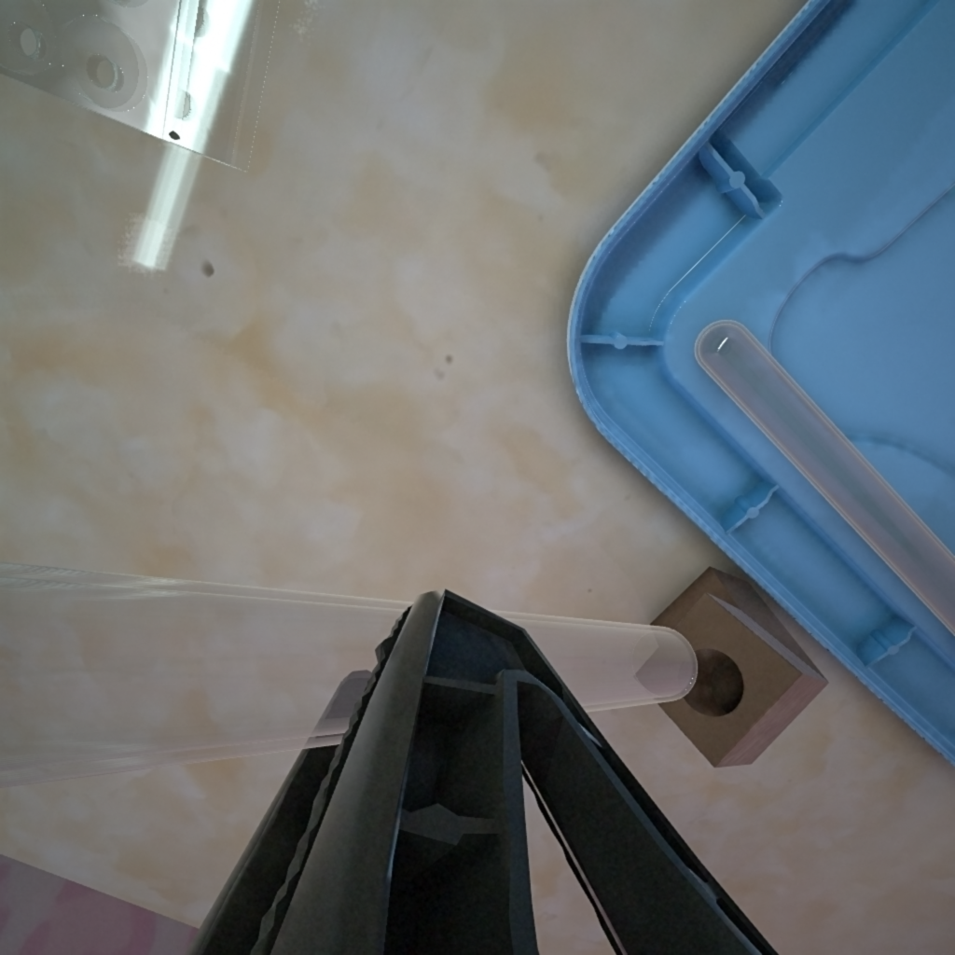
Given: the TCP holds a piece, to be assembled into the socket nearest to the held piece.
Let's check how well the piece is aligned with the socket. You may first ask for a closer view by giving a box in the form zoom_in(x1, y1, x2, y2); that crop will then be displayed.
zoom_in(530, 510, 850, 830)
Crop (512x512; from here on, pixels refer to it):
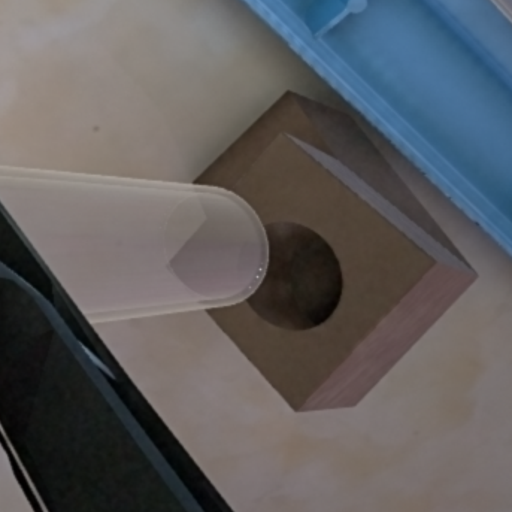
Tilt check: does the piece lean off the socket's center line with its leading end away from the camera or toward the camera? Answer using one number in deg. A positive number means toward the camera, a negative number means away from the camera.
-1
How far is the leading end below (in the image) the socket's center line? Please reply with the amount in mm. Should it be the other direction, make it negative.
-1.8
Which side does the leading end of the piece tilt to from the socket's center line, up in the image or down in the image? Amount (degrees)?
5° up
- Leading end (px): (211, 244)
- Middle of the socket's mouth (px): (287, 274)
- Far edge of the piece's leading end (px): (158, 233)
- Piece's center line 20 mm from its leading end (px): (141, 245)
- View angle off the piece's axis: 23°
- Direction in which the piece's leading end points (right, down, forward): [0.65, 0.24, 0.72]
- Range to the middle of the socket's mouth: 15.4 cm
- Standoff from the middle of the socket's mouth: 28.0 mm
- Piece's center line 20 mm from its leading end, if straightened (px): (140, 228)
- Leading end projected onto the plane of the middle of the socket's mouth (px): (286, 262)
